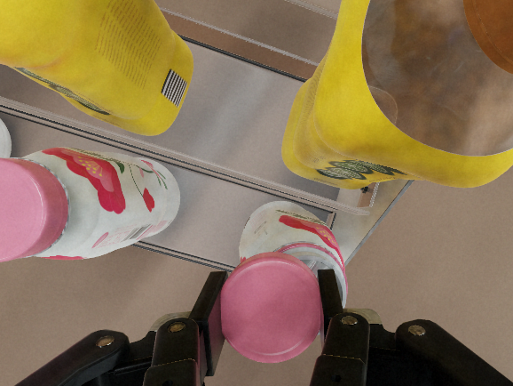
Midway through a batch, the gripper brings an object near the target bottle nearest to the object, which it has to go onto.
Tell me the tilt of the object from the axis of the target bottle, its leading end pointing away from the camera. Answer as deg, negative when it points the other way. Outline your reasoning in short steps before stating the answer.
Leading end at [272, 302]
10 mm back along its center line: [270, 309]
If it were straight, that would be at [273, 310]
The difference has a component of 1.3 px nearer to the camera
At about 2.63 px/mm, that's 1.3 / 2.63 = 0.5 mm
Its tail end leans asin(0.5 / 10) = 3° that way, so its leading end points further from the camera
Final answer: 3
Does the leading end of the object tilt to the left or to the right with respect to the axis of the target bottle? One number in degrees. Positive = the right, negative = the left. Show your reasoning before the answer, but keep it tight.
Leading end at [272, 302]
10 mm back along its center line: [270, 309]
If it were straight, that would be at [273, 310]
The difference has a component of 2.3 px to the left
At about 2.71 px/mm, that's 2.3 / 2.71 = 0.8 mm
Its tail end leans asin(0.8 / 10) = 5° that way, so its leading end points to the right
Final answer: 5
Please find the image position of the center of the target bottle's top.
[306, 296]
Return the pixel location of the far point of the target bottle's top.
[317, 336]
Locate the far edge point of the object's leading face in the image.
[285, 350]
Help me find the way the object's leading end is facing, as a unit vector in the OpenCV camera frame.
[-0.03, -0.01, 1.00]
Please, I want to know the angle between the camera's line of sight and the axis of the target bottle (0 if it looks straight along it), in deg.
17°
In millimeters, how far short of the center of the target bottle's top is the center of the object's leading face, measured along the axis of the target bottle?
3.8 mm
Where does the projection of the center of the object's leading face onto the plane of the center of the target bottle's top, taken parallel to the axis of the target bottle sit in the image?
[272, 299]
